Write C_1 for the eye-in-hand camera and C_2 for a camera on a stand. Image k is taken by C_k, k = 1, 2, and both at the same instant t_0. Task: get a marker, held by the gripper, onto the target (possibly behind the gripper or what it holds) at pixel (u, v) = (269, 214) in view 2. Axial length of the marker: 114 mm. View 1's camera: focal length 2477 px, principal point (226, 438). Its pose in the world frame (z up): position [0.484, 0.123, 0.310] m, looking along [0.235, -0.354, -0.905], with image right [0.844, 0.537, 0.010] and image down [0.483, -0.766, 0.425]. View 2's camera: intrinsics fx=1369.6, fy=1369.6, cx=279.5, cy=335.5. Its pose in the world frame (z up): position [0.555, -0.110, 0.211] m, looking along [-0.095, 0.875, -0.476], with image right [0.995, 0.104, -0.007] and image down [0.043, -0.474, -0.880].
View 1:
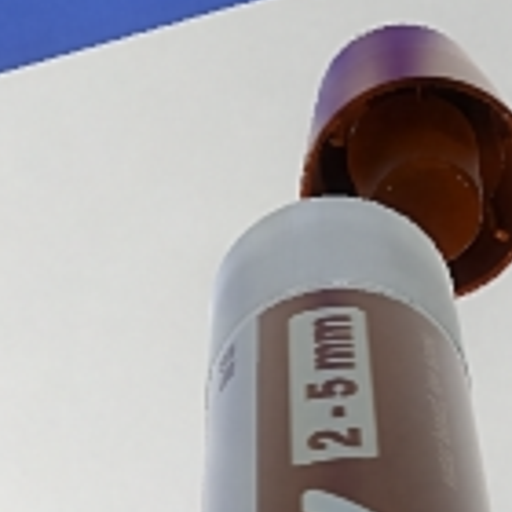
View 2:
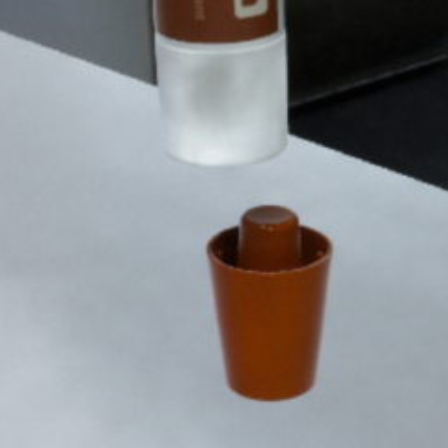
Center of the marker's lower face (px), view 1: (332, 309)
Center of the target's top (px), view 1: (426, 216)
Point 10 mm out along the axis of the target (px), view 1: (438, 263)
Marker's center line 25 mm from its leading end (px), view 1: (342, 462)
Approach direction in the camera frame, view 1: [-0.01, -0.42, 0.91]
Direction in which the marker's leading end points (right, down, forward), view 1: [0.01, -0.44, 0.90]
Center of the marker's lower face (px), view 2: (225, 144)
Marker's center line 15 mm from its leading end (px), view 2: (220, 40)
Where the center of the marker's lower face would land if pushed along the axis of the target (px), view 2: (227, 230)
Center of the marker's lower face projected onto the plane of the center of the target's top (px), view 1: (324, 244)
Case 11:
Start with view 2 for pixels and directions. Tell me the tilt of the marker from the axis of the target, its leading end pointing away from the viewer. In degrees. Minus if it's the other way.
1
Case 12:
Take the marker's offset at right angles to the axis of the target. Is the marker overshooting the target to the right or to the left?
left
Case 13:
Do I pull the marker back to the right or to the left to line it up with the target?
right
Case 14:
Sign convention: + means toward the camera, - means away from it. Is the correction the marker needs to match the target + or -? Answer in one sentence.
The correction is -.
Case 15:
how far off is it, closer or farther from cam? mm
closer, 5.4 mm
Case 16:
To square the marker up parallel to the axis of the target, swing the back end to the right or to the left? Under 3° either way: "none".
none
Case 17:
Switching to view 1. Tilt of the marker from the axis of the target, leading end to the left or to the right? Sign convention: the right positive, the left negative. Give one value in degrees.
1
